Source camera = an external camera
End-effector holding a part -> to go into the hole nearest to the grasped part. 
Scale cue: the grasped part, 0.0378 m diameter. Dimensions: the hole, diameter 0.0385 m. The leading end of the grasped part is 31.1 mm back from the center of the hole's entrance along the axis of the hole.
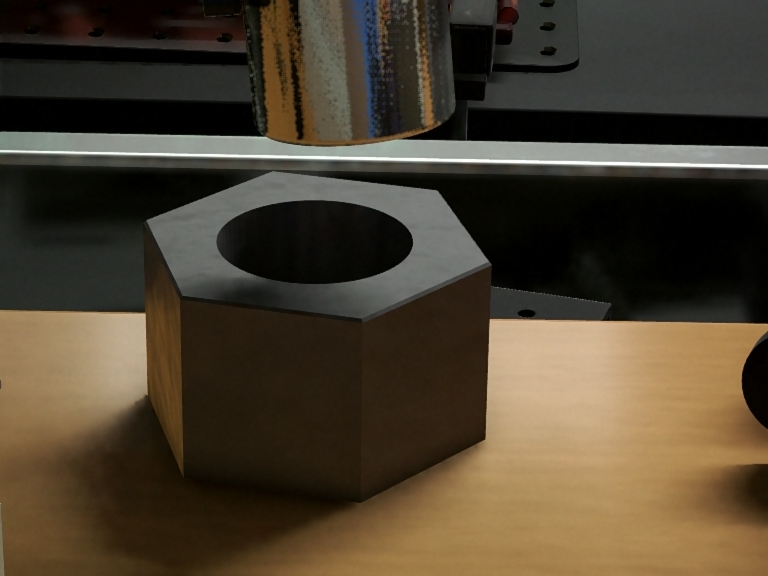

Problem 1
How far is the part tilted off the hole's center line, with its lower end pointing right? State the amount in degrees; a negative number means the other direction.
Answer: 5
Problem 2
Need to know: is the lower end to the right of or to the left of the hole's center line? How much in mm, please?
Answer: right, 7.6 mm
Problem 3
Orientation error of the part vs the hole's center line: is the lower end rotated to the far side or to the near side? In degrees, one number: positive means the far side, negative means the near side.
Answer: -8
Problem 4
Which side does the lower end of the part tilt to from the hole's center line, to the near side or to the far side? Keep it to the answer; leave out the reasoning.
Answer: near side
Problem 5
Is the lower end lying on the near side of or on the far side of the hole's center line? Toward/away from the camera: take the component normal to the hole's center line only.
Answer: near side
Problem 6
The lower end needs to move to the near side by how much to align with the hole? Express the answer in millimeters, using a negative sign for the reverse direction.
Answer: -13.0
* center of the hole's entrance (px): (314, 240)
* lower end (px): (355, 120)
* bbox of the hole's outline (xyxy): [216, 200, 413, 284]
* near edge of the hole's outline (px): (313, 284)
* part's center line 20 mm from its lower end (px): (346, 15)
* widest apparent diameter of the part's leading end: 201 px
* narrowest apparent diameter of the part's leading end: 53 px
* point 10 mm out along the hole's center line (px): (315, 194)
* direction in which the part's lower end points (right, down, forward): [0.08, 0.94, 0.32]
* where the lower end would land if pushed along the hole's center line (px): (353, 269)
